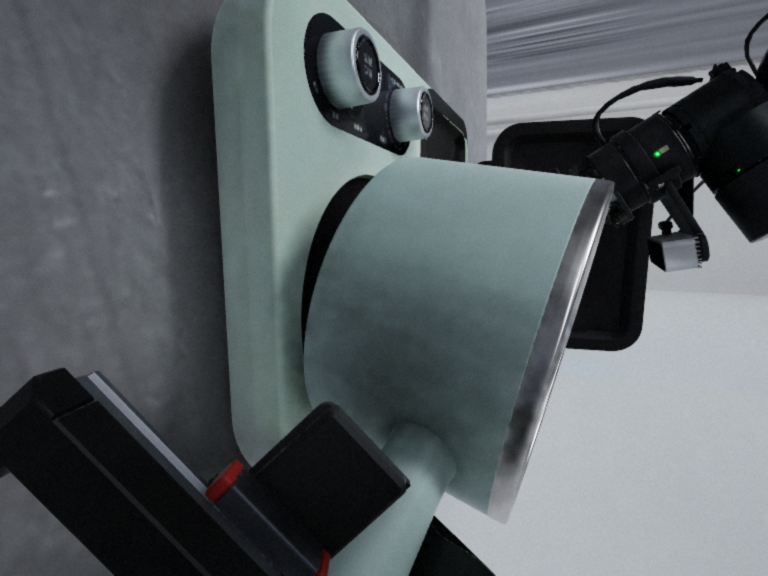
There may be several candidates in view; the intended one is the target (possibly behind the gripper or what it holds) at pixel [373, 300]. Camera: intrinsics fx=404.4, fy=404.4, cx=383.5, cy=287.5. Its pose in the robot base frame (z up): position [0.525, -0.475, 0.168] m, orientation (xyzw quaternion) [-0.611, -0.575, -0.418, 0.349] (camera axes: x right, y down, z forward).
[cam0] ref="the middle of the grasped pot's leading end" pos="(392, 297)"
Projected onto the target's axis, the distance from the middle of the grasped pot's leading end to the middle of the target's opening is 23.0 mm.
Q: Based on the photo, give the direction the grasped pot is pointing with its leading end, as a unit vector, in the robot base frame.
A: [-0.22, 0.07, -0.97]

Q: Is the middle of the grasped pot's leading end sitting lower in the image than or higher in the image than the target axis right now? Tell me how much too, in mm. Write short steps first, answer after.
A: Leading end at (392, 297), target at (373, 300)
Gap along the axis ≈ 23.0 mm
Pushed straight in, it lands at (356, 294)
Its miss has a component of 4.7 px up in the image
Scale that way ≈ 1.61 px/mm
Offset = 4.7 / 1.61 = 2.9 mm
So: 2.9 mm higher

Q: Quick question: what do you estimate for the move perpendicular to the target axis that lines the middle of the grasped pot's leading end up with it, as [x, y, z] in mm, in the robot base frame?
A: [6.5, 23.6, 0.0]

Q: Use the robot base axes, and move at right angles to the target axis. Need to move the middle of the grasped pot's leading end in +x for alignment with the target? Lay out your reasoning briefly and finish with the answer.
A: Move down in the image ≈ 2.9 mm, along [0.99, -0.15, 0.00]
Move away from the camera ≈ 24.3 mm, along [0.15, 0.99, 0.00]
x: 2.9 × 0.99 + 24.3 × 0.15 = 6.5 mm
So: yes

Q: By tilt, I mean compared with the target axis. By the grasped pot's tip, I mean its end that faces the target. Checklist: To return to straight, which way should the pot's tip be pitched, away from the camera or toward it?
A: The tip should be pitched 2° toward the camera.

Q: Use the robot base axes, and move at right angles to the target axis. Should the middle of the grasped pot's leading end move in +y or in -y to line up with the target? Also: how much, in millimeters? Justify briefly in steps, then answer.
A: Move down in the image ≈ 2.9 mm, along [0.99, -0.15, 0.00]
Move away from the camera ≈ 24.3 mm, along [0.15, 0.99, 0.00]
y: 2.9 × -0.15 + 24.3 × 0.99 = 23.6 mm
So: 23.6 mm +y

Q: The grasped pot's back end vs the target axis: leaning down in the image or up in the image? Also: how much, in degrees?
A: 13° down

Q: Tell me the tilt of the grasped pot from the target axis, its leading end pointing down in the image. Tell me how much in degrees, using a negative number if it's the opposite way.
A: -13

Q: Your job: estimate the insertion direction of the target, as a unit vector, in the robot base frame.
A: [0.00, 0.00, -1.00]

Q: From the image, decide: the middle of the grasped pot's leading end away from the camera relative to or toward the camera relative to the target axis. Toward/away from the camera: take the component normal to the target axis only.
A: toward

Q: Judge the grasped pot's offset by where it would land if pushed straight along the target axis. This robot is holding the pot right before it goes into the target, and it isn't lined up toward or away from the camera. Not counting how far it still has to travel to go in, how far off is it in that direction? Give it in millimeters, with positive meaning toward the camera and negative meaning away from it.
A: +24.3 mm
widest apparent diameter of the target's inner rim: 253 px
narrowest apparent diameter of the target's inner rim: 112 px
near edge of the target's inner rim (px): (302, 296)
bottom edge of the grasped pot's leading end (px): (356, 423)
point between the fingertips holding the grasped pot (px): (381, 475)
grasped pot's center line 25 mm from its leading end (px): (432, 310)
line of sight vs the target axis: 65°
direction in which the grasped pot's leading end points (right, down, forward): [-0.86, -0.27, 0.44]
